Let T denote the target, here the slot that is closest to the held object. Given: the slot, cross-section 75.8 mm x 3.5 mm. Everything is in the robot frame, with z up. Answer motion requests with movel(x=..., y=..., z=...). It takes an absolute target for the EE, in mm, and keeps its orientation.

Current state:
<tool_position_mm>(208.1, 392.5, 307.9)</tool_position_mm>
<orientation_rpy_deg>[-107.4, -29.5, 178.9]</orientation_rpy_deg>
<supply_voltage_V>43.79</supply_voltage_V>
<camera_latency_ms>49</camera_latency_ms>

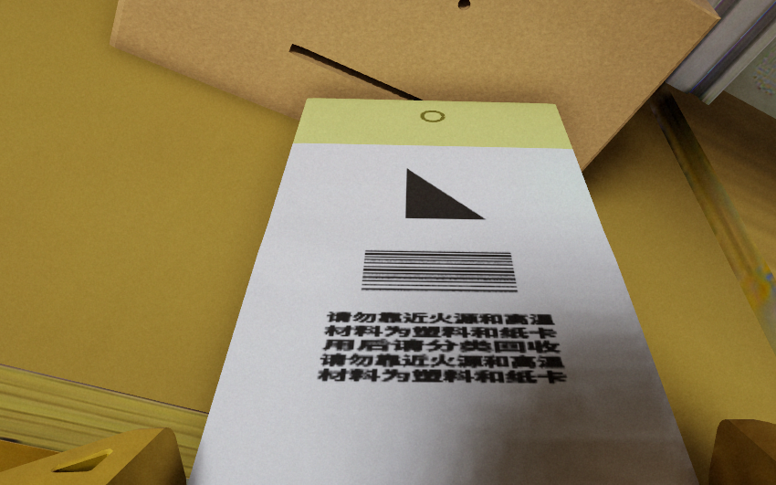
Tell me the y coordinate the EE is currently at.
392.5
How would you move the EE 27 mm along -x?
movel(x=181.1, y=392.5, z=307.9)
